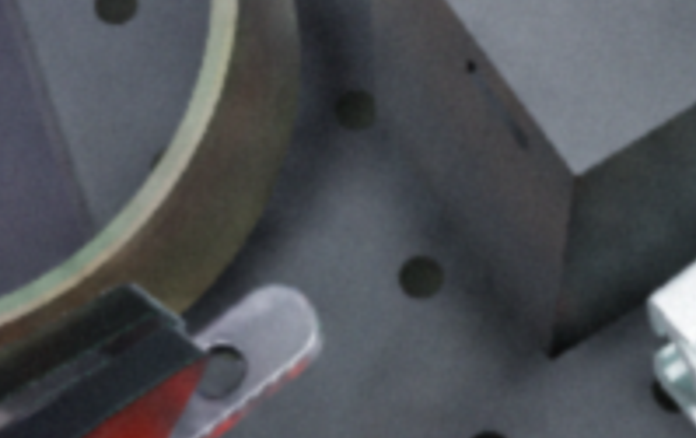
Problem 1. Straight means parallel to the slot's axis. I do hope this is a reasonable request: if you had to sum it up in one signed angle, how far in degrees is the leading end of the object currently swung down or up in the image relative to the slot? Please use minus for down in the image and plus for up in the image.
+7°

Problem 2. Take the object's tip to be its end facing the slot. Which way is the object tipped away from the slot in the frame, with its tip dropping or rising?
rising

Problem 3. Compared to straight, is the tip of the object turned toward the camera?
Yes

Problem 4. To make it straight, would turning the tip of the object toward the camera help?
No

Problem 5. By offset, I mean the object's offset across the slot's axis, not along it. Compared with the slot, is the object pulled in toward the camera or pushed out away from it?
Pulled in

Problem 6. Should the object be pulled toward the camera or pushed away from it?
pushed

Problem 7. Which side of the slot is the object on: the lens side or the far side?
the lens side

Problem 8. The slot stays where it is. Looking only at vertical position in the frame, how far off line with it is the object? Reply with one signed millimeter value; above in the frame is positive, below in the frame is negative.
-8 mm
